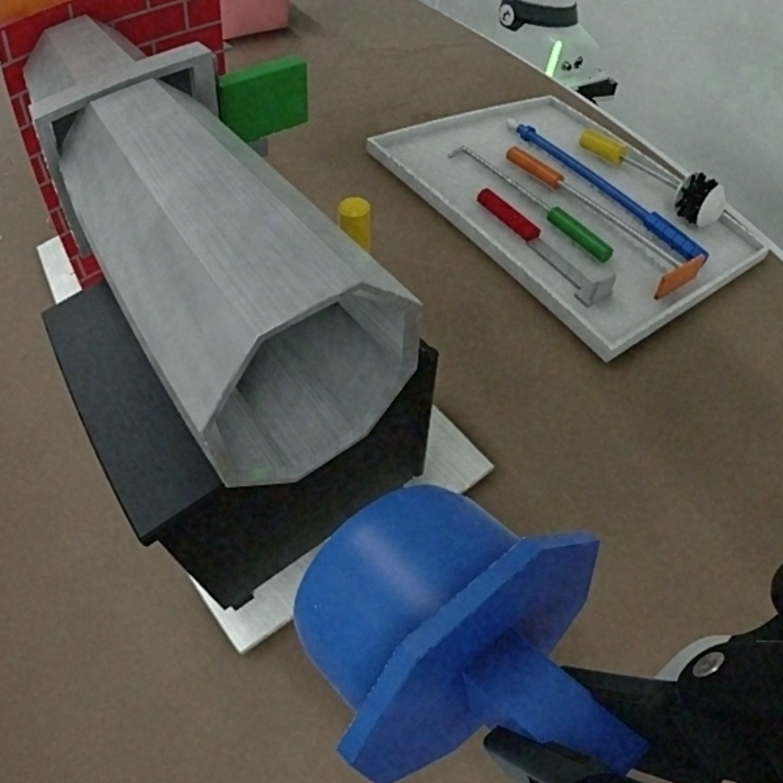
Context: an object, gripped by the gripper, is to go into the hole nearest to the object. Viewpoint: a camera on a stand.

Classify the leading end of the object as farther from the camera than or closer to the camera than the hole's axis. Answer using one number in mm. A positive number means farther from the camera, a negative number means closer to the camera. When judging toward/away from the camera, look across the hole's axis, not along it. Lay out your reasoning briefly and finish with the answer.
Leading end at (381, 570), hole at (322, 396)
Gap along the axis ≈ 37.4 mm
Pushed straight in, it lands at (286, 451)
Its miss has a component of 19.6 px farther from the camera
Scale that way ≈ 2.17 px/mm
Offset = 19.6 / 2.17 = 9.0 mm
=> 9.0
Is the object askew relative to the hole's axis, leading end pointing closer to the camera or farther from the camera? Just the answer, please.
farther
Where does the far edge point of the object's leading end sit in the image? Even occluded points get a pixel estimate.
(416, 599)
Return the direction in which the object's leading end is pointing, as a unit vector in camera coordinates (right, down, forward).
[-0.70, -0.47, 0.53]
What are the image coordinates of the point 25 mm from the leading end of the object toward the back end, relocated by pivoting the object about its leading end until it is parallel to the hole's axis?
(459, 657)
